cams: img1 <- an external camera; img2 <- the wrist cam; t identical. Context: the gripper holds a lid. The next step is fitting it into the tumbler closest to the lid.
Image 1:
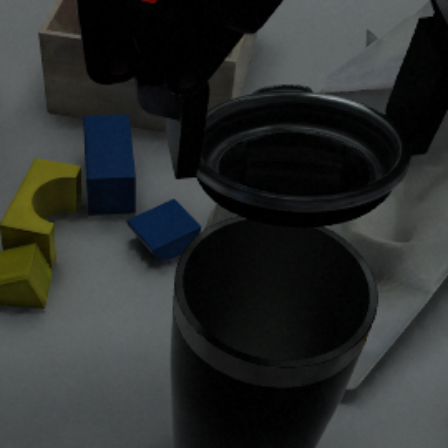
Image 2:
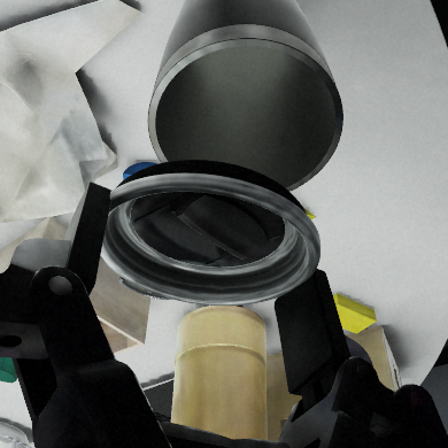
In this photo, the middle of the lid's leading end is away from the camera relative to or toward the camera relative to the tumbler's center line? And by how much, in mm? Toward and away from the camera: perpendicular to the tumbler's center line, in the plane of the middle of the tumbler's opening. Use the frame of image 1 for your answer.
away, 17.9 mm
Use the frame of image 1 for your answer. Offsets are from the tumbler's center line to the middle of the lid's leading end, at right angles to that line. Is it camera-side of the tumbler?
No.
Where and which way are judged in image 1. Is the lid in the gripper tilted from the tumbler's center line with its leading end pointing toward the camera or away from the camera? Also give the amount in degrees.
toward, 10°
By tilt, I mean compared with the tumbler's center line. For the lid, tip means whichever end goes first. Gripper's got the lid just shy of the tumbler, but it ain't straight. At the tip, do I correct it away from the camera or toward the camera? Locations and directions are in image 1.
Away
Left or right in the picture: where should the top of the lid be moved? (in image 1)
Right
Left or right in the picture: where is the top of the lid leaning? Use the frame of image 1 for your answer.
Left
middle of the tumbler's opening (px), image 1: (275, 284)
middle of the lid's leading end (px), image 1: (292, 173)
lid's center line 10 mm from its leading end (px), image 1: (296, 145)
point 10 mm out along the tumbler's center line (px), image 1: (279, 265)
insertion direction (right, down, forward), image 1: [0.00, 0.60, 0.80]
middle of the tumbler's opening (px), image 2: (246, 128)
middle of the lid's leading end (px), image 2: (207, 224)
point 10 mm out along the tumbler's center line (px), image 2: (246, 145)
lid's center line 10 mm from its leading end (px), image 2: (203, 251)
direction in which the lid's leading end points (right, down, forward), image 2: [0.13, -0.68, 0.72]
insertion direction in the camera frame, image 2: [0.05, -0.55, 0.83]
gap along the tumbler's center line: 35.3 mm
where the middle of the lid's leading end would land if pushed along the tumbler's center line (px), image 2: (210, 157)
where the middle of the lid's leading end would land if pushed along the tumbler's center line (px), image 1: (277, 246)
